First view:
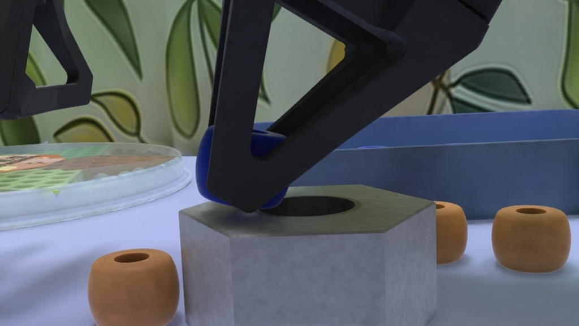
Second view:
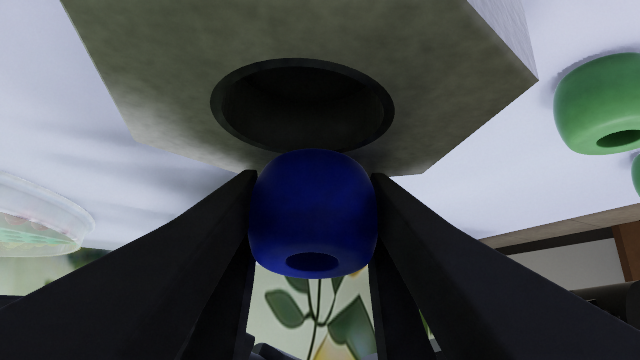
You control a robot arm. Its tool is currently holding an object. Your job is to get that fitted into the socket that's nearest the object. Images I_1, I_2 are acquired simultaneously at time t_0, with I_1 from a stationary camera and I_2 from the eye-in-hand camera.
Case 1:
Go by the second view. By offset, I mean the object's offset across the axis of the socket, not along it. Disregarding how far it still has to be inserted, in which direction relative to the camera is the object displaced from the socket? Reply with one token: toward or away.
away
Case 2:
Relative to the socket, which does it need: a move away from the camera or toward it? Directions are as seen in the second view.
toward
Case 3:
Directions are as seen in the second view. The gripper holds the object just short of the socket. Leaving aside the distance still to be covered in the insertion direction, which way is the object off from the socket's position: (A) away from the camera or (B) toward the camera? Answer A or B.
A
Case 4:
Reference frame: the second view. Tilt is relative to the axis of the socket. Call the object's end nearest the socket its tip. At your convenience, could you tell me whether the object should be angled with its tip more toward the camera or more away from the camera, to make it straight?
Toward
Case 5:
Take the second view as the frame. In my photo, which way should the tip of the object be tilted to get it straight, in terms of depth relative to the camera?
Toward the camera
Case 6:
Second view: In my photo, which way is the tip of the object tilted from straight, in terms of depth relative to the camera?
Away from the camera
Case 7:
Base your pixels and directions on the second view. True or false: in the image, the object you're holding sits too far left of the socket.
False
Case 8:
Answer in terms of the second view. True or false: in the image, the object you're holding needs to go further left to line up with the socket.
True
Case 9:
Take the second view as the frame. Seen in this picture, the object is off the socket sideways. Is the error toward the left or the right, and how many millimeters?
Toward the right, 3 mm
